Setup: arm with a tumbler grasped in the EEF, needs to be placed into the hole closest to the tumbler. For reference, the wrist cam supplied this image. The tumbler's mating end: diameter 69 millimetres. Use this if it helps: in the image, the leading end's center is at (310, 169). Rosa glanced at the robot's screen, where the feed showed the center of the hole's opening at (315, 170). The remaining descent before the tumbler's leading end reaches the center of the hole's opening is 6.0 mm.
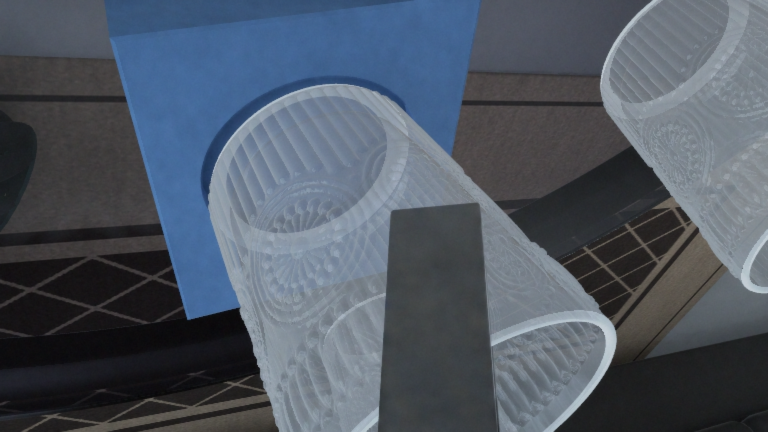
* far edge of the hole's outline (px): (341, 234)
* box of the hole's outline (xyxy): [201, 75, 417, 245]
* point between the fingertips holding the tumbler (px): (441, 247)
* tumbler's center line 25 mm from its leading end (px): (342, 221)
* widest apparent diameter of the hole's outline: 225 px
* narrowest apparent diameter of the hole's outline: 160 px
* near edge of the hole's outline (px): (280, 85)
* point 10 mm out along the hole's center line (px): (323, 190)
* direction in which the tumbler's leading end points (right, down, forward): [-0.45, -0.66, 0.61]
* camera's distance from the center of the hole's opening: 21.4 cm
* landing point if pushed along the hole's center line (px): (305, 157)
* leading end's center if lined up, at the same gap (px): (320, 182)

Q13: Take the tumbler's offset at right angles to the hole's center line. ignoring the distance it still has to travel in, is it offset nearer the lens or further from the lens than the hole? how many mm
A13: nearer the lens, 7 mm

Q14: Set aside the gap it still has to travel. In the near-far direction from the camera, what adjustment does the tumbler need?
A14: Move it farther from the camera.

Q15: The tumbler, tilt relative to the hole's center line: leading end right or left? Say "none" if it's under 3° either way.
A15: left

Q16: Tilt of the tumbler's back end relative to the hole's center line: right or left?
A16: right
